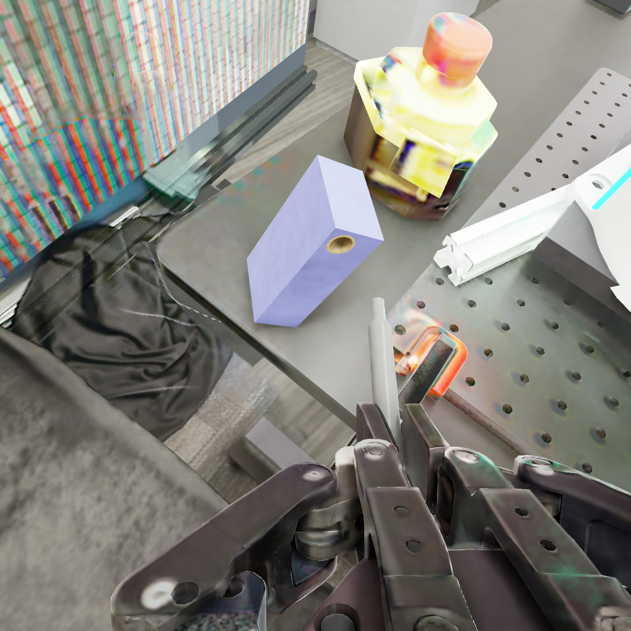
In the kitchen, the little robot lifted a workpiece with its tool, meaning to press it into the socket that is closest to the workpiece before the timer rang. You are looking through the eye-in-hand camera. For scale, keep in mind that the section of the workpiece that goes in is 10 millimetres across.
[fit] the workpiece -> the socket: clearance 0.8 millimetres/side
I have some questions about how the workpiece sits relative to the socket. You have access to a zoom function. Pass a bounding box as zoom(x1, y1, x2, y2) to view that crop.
zoom(210, 200, 410, 400)
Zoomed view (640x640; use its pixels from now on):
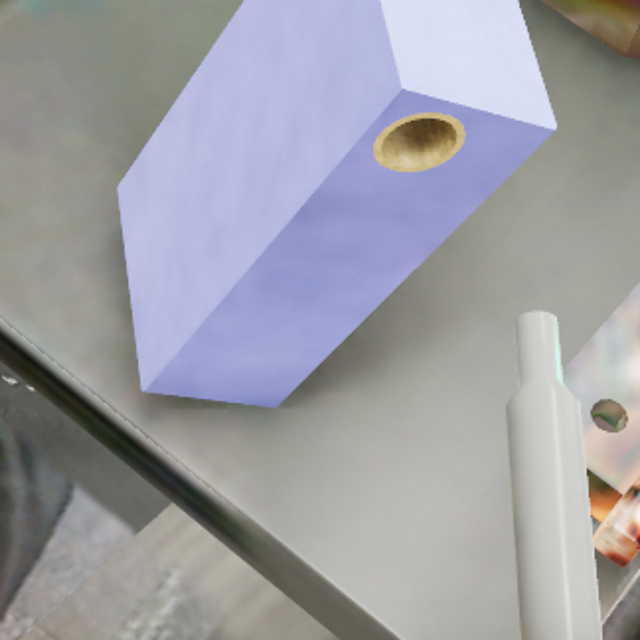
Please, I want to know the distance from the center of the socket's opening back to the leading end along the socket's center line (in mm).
32.7 mm
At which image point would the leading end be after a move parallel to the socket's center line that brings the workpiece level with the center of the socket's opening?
(483, 136)
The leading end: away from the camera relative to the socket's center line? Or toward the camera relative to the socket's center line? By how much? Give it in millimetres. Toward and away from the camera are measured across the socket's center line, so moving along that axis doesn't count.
away, 2.9 mm
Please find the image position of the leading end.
(535, 321)
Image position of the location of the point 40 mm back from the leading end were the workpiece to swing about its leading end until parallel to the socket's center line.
(610, 591)
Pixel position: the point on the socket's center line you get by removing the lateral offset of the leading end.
(465, 329)
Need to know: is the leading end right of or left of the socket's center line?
right
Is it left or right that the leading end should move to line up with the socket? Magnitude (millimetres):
left, 9.5 mm
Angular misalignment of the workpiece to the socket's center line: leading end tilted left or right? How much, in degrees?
right, 9.5°
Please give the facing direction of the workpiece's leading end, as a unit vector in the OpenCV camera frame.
[-0.01, -0.89, 0.45]
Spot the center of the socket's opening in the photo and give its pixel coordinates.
(419, 143)
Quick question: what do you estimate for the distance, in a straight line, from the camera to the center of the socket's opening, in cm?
21.4 cm
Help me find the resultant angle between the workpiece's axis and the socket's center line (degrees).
9.5°
